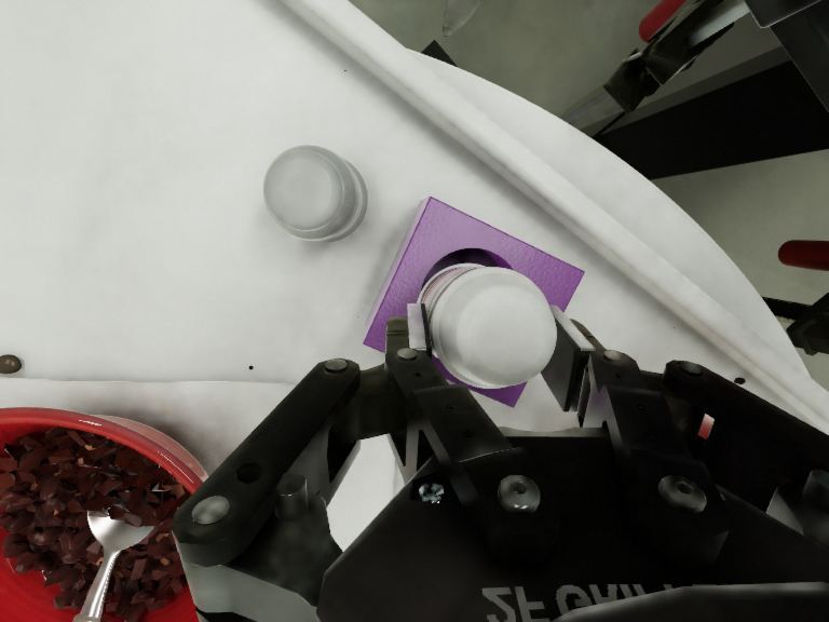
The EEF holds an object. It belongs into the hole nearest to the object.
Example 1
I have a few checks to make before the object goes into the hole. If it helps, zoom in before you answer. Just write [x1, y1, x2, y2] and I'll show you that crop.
[390, 180, 640, 430]
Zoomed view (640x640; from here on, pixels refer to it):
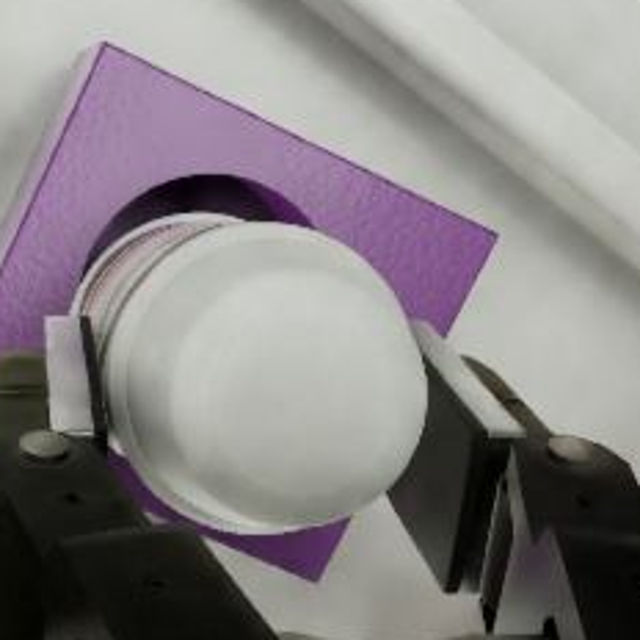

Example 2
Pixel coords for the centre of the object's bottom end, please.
[195, 345]

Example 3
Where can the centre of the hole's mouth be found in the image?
[207, 306]

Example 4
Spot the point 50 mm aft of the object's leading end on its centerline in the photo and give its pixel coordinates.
[262, 380]

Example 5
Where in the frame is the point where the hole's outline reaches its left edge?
[77, 307]

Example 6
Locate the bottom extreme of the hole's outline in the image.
[204, 432]

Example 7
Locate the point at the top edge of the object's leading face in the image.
[196, 212]

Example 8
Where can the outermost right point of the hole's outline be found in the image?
[336, 304]

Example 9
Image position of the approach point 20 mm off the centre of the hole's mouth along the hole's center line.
[232, 328]

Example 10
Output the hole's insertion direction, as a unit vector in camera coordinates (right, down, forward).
[-0.07, -0.20, 0.98]

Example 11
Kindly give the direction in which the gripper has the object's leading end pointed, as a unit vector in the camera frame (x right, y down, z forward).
[-0.05, -0.08, 1.00]

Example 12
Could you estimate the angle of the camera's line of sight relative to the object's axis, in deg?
11 degrees

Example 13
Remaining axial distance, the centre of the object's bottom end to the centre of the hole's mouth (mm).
7 mm

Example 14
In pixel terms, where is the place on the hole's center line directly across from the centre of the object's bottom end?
[215, 312]

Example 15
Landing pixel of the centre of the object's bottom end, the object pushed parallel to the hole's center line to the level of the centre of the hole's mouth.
[188, 337]

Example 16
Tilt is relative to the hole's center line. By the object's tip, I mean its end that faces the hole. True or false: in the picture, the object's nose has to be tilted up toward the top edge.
True

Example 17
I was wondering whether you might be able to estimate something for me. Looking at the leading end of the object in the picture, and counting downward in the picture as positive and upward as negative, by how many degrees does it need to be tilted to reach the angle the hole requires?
-7°

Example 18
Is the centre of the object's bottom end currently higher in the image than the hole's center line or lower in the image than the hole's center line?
Lower

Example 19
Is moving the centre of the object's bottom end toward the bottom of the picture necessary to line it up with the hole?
No

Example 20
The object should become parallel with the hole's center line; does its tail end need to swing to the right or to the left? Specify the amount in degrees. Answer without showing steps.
Right, 1 degree
